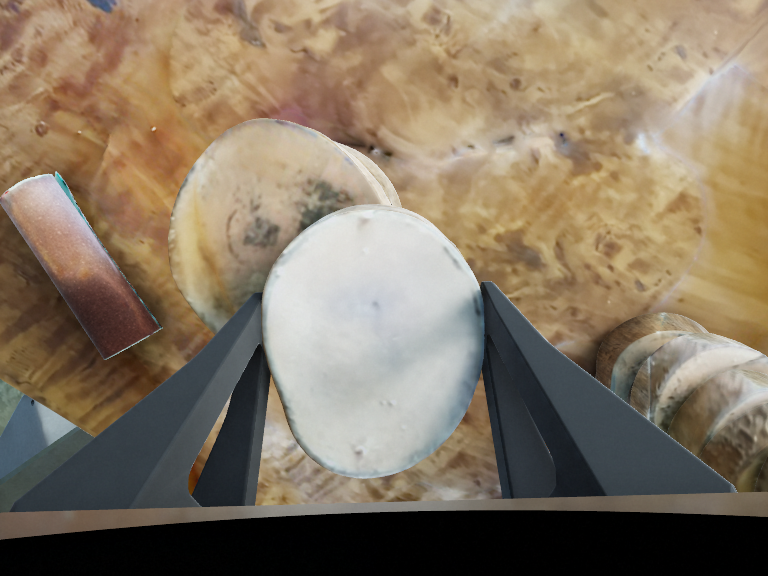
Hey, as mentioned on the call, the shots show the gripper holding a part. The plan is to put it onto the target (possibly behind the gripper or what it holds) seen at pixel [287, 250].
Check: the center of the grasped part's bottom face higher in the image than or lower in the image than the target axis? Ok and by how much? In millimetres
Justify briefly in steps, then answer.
Leading end at (368, 326), target at (287, 250)
Gap along the axis ≈ 4.3 mm
Pushed straight on, it lands at (369, 322)
Its miss has a component of 72.0 px down in the image
Scale that way ≈ 3.07 px/mm
Offset = 72.0 / 3.07 = 23.5 mm
Final answer: 23.5 mm lower

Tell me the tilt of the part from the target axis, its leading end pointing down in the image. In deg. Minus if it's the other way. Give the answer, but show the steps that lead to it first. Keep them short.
Leading end at (368, 326)
10 mm back along its center line: (367, 333)
If it were straight, that would be at (366, 334)
The difference has a component of 1.7 px up in the image
At about 3.29 px/mm, that's 1.7 / 3.29 = 0.5 mm
Its rear end leans asin(0.5 / 10) = 3° that way, so its leading end points down in the image
Final answer: 3

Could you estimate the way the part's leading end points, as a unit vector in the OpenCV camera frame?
[0.01, -0.12, 0.99]

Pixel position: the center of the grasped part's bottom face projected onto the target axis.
(283, 251)
